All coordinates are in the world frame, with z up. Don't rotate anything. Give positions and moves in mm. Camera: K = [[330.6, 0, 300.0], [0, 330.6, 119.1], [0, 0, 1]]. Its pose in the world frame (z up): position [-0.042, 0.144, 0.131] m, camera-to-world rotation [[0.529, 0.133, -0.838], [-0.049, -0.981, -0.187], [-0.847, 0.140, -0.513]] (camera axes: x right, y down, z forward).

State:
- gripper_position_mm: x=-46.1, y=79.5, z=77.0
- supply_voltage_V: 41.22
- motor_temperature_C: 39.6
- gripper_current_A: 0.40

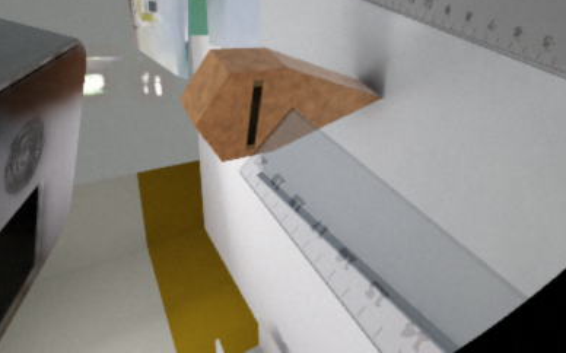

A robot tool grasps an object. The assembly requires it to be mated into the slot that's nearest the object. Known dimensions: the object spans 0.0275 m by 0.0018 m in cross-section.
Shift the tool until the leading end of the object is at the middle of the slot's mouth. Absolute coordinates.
x=-78.3, y=81.3, z=66.8
